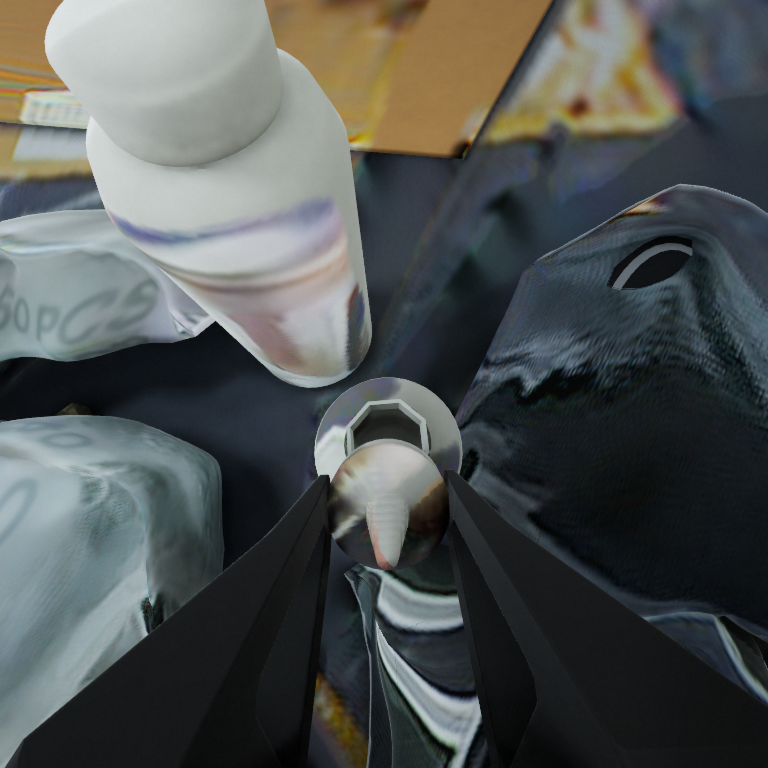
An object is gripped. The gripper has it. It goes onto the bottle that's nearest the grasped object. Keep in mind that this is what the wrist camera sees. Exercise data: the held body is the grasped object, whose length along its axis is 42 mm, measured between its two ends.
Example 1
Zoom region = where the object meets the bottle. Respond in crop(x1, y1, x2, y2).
crop(230, 330, 550, 650)
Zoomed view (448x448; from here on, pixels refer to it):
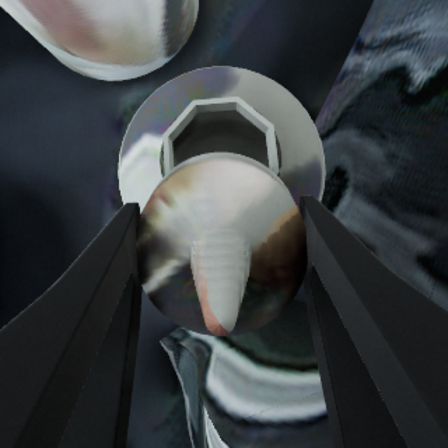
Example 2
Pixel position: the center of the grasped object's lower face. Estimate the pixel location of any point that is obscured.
[221, 229]
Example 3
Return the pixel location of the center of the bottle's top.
[220, 153]
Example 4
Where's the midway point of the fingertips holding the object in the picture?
[220, 219]
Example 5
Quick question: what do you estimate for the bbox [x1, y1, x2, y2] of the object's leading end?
[143, 151, 298, 305]
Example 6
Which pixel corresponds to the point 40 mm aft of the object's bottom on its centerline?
[220, 318]
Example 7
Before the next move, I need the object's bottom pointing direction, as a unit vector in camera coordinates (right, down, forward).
[0.01, -0.02, 1.00]
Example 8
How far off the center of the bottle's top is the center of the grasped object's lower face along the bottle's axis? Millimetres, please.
Hard to tell when looking along the axis: roughly 0 to 12 mm. A look from the side would help.
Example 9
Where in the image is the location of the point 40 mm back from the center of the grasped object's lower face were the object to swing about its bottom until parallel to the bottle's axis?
[219, 236]
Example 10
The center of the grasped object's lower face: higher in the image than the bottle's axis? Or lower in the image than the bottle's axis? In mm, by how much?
lower, 18.6 mm
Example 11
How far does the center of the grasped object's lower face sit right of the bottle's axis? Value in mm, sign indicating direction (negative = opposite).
0.1
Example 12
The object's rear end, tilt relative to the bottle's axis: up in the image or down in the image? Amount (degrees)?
down, 17.5 degrees
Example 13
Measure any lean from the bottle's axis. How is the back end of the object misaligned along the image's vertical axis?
Tilted down
